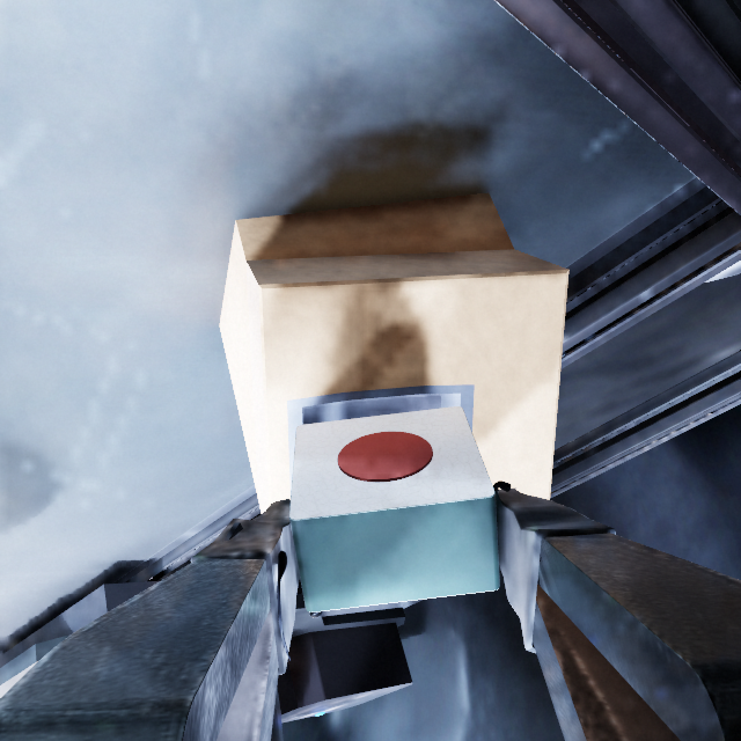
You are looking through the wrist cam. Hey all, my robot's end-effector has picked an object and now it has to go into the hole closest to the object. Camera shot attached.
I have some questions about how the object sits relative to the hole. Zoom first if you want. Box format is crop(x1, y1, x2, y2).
crop(220, 270, 560, 610)
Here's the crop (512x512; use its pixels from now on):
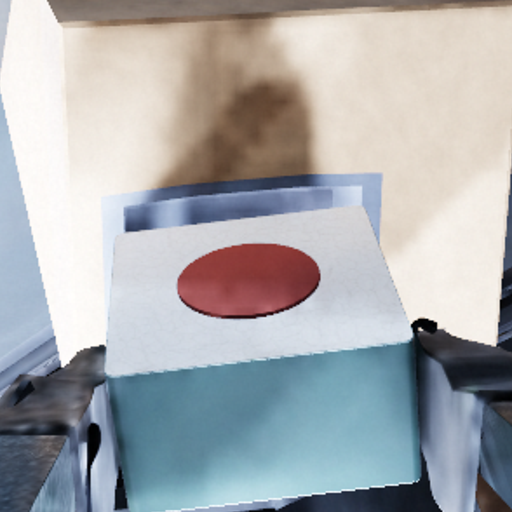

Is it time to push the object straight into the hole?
Not yet. Swing the object's rear end 11 degrees to the right and 5 degrees toward the top of the picture, pivoting on its leading end. Twist it 7 degrees clockwise, as seen from its rear end. Move the object 1.5 mm to the right. Then slide it straight in.

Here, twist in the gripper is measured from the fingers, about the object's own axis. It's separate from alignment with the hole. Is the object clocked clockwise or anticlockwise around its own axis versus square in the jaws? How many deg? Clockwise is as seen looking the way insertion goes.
anticlockwise, 5 degrees

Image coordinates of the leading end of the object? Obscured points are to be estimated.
(246, 280)

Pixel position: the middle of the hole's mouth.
(245, 260)

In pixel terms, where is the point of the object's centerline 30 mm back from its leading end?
(262, 402)

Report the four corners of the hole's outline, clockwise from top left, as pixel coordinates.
(123, 202), (362, 181), (357, 313), (127, 339)

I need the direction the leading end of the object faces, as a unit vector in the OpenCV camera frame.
[-0.05, -0.39, 0.92]

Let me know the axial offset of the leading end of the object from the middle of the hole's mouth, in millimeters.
6.3 mm

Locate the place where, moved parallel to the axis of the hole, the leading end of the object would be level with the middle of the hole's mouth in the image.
(235, 263)

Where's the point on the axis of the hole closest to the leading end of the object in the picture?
(256, 277)
